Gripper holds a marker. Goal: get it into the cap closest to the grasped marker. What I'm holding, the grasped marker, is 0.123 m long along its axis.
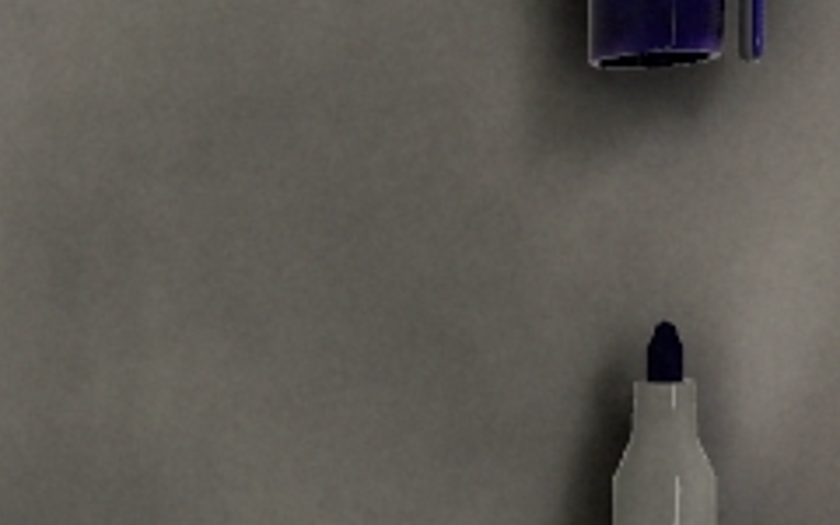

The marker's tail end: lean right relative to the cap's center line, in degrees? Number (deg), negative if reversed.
1
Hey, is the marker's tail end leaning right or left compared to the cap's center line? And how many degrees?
Right, 1°
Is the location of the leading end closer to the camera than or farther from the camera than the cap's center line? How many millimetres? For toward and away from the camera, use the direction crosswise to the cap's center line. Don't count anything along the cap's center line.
Can't tell exactly from this view: probably between 6.0 mm closer and 7.0 mm farther. I'd look again from closer, or from another side.
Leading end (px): (665, 320)
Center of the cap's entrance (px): (654, 59)
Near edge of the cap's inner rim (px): (654, 51)
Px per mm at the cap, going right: 8.7
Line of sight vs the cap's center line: 83°
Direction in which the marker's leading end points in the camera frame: [-0.04, -0.98, -0.19]
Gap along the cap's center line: 30.6 mm
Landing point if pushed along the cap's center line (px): (670, 57)
